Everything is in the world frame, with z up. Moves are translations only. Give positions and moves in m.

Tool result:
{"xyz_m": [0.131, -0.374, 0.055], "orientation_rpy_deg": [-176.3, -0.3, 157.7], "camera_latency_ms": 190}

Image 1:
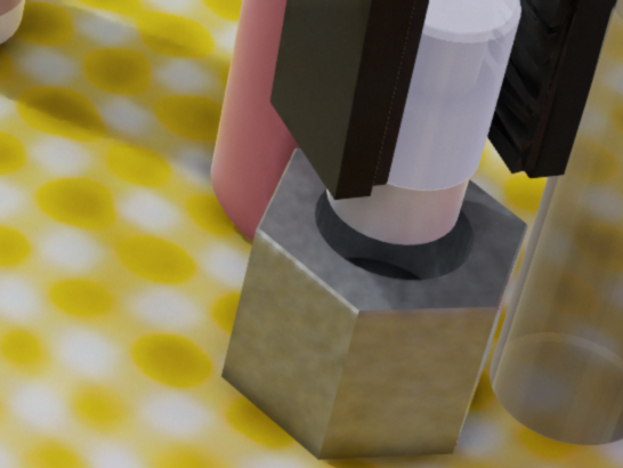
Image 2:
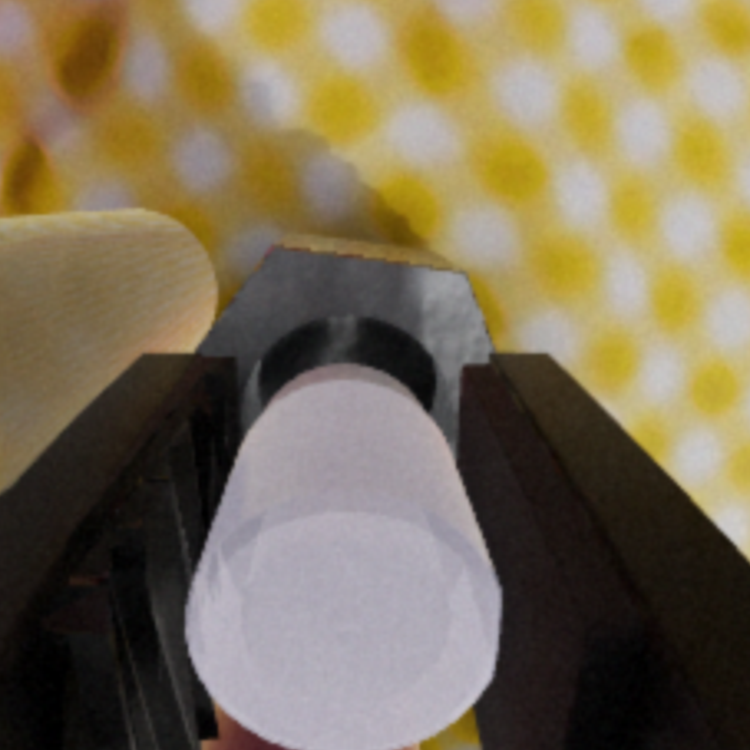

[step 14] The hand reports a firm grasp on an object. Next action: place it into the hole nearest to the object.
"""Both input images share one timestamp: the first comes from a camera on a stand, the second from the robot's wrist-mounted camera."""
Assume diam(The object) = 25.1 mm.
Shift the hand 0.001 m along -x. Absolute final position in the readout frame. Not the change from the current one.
[0.130, -0.374, 0.055]
